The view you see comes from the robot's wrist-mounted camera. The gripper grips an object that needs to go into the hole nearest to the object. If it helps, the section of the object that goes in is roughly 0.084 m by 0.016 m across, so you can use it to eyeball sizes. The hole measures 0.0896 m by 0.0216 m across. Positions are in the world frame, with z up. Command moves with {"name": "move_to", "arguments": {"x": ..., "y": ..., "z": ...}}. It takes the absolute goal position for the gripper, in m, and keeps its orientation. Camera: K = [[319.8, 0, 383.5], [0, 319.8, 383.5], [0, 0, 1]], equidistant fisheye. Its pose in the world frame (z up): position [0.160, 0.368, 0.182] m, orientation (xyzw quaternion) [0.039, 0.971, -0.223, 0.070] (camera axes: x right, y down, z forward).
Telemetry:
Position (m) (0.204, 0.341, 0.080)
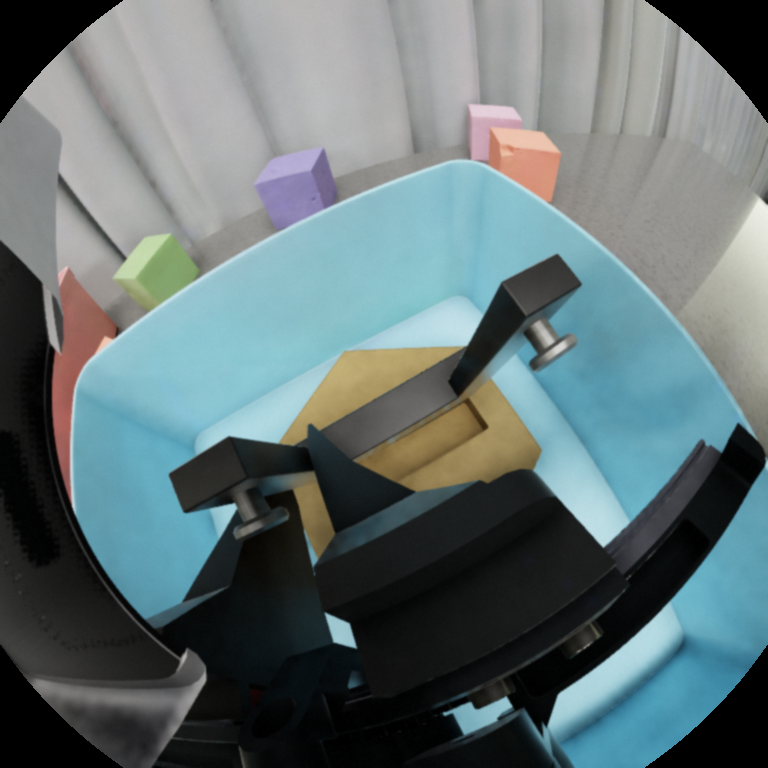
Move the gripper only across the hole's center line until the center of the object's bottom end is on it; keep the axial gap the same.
{"name": "move_to", "arguments": {"x": 0.201, "y": 0.354, "z": 0.080}}
